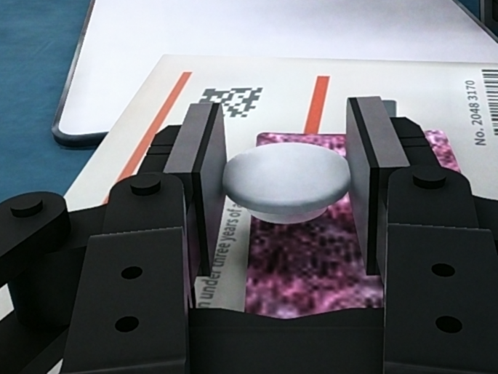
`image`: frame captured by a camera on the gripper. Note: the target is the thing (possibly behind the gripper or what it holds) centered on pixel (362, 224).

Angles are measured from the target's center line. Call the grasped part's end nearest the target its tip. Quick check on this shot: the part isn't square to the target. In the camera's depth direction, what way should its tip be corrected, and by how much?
Away from the camera, 8°
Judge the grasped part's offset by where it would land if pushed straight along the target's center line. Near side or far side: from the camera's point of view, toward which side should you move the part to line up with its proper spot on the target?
Far side
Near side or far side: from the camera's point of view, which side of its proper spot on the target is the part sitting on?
Near side
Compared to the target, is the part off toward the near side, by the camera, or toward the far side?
Toward the near side, 6.2 mm.
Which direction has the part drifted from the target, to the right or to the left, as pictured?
It has drifted to the left.
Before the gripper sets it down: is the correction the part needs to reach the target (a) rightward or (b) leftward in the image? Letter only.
a
